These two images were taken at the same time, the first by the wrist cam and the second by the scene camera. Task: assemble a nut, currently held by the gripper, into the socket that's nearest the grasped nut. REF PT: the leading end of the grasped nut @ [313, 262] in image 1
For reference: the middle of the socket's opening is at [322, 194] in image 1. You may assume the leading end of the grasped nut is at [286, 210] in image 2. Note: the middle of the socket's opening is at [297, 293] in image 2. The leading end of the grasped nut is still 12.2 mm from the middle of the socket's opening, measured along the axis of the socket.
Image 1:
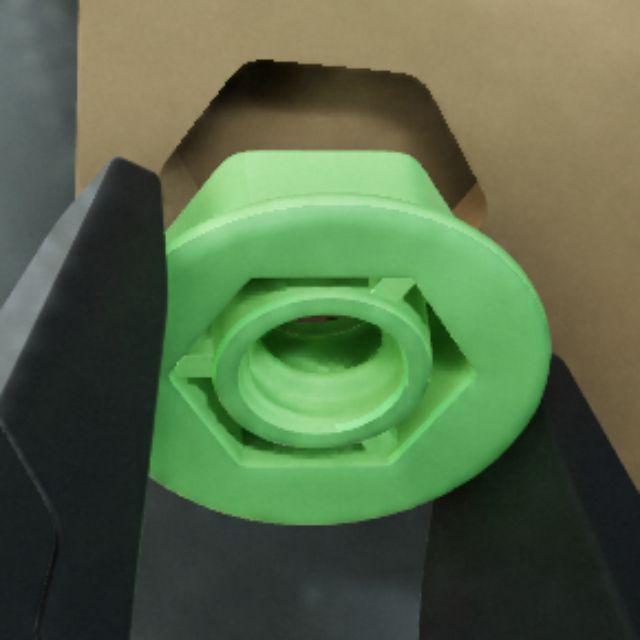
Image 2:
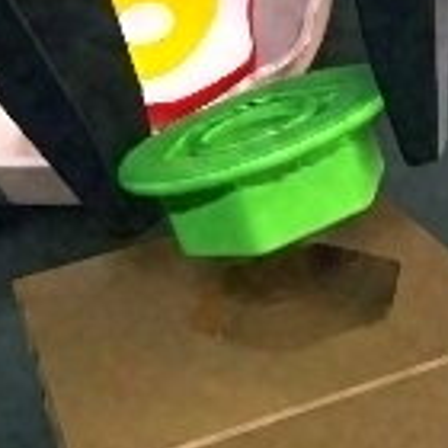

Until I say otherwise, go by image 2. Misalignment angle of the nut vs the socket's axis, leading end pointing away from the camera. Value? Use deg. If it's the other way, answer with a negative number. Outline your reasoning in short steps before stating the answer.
Leading end at [286, 210]
10 mm back along its center line: [258, 136]
If it were straight, that would be at [273, 134]
The difference has a component of 2.8 px farther from the camera
At about 2.82 px/mm, that's 2.8 / 2.82 = 1.0 mm
Its tail end leans asin(1.0 / 10) = 6° that way, so its leading end points closer to the camera
Answer: -6
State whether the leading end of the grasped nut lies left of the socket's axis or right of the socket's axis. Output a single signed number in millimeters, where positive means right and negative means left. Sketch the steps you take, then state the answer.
Leading end at [286, 210], socket at [297, 293]
Gap along the axis ≈ 12.2 mm
Pushed straight in, it lands at [301, 299]
Its miss has a component of 3.8 px right
Scale that way ≈ 7.93 px/mm
Offset = 3.8 / 7.93 = 0.5 mm
Answer: 0.5
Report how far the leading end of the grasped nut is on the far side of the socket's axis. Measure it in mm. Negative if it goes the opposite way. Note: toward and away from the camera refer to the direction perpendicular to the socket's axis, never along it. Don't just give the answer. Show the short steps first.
Image 2: leading end at [286, 210], socket at [297, 293]
Image 1: leading end at [313, 262], socket at [322, 194]
Let g be the gap along the axis, d the offset away from image 2's camera, and s the offset to the right in image 2
s ≈ 0.5 mm
In image 2 it looks 10.1 mm out along the axis: 0.89 g + 0.46 d = 10.1
In image 1 it looks 5.4 mm out along the axis: 0.56 g + 0.81 d - 0.18 s = 5.4
Solving: g = 12.2 mm, d = -1.7 mm
Answer: -1.7
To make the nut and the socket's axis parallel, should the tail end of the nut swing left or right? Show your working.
Leading end at [286, 210]
10 mm back along its center line: [258, 136]
If it were straight, that would be at [273, 134]
The difference has a component of 14.6 px left
At about 8.4 px/mm, that's 14.6 / 8.4 = 1.7 mm
Its tail end leans asin(1.7 / 10) = 10° that way, so its leading end points right
Answer: Right
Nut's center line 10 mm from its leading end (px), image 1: [321, 356]
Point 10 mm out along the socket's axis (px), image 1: [314, 263]
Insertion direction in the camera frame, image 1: [0.09, -0.42, 0.90]
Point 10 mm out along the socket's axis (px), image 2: [284, 222]
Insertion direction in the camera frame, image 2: [0.14, 0.92, 0.37]
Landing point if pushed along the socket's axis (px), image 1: [323, 178]
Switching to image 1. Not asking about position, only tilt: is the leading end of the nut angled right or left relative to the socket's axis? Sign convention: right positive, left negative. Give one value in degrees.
-8
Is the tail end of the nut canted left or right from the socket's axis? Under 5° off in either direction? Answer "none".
Right
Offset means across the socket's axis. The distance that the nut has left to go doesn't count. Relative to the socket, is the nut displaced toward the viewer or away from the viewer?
Toward the viewer
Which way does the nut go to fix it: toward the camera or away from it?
Away from the camera, 1.7 mm.
